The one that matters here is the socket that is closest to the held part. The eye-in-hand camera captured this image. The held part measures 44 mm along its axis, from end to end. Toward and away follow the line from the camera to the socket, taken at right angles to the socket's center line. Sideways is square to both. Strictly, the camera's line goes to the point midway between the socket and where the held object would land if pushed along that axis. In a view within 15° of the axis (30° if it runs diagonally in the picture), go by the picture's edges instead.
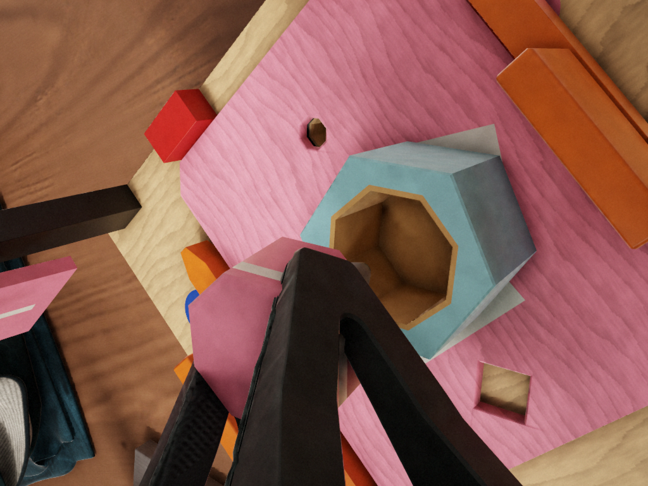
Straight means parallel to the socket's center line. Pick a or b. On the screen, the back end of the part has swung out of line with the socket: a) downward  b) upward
a
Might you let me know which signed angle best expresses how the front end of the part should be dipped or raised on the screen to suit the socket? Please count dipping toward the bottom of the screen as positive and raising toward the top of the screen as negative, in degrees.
+7°
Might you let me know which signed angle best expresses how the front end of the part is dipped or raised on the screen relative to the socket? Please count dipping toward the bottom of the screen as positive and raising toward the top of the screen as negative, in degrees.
-7°
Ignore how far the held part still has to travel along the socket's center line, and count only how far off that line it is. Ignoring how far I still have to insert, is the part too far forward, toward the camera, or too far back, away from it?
It's too far forward.
